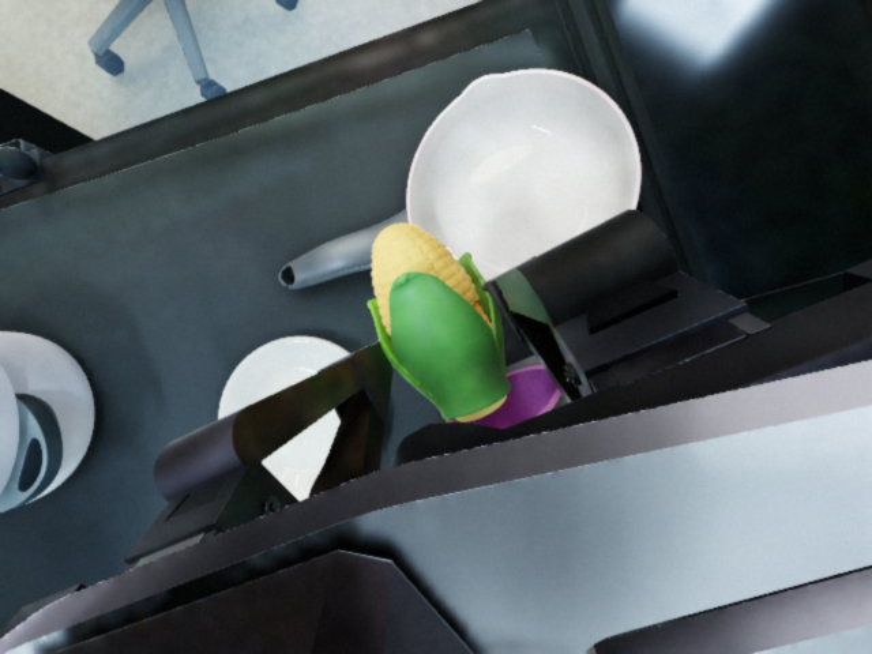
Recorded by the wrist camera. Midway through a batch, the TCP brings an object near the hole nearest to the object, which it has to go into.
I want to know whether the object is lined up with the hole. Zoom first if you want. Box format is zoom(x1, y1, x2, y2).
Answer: zoom(310, 140, 720, 550)
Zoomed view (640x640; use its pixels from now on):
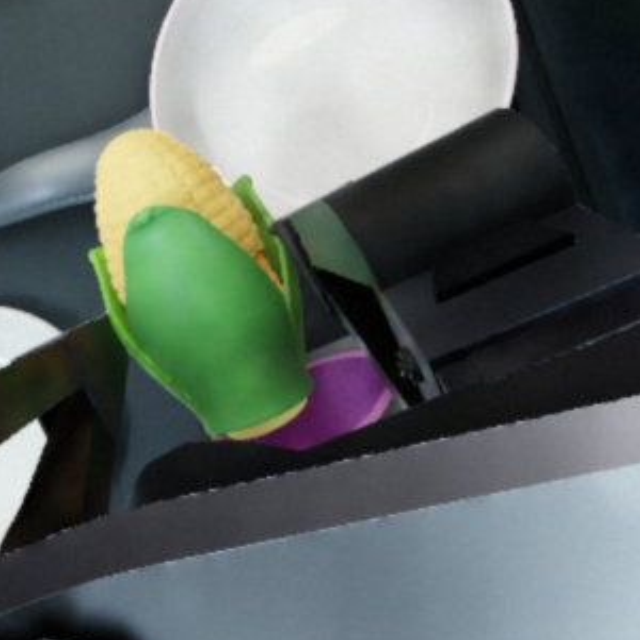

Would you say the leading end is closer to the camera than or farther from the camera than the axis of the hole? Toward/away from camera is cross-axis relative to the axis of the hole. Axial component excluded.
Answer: closer

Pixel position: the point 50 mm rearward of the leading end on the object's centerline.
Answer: (177, 238)

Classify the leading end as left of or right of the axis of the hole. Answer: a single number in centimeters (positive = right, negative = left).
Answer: -0.97

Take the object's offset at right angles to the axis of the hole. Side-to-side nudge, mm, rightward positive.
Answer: 9.7 mm

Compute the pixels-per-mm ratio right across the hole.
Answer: 3.9

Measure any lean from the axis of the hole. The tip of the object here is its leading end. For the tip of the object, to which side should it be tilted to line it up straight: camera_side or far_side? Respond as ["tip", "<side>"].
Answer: ["tip", "far_side"]

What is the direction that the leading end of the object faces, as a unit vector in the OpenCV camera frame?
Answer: [0.45, 0.89, 0.11]

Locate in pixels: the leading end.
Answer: (267, 415)

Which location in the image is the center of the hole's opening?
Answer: (304, 404)

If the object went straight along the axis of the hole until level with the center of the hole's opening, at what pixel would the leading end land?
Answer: (272, 425)
